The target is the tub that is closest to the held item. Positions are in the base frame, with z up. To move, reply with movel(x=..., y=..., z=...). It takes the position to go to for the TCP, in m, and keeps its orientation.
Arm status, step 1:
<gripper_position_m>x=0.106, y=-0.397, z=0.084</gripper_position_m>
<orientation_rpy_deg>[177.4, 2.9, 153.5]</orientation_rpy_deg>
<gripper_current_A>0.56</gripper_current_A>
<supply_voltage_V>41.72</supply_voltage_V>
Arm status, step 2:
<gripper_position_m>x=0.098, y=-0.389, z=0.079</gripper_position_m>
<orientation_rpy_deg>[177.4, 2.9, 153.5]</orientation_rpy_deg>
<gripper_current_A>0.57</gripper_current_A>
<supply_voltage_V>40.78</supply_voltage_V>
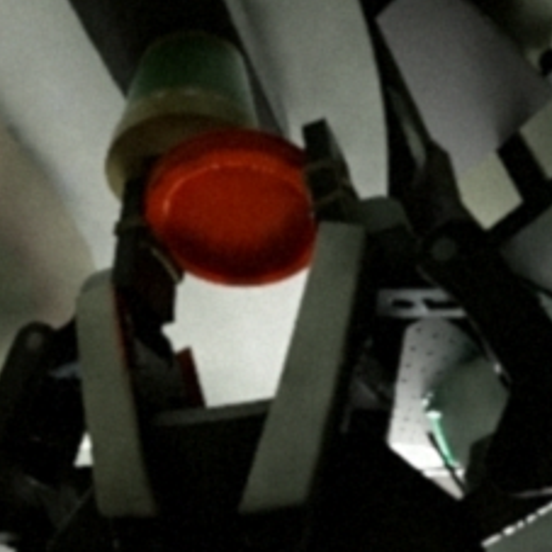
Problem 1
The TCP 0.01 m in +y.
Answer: movel(x=0.098, y=-0.379, z=0.079)

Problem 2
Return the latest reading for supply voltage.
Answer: 40.78 V

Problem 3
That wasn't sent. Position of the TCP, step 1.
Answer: x=0.106, y=-0.397, z=0.084
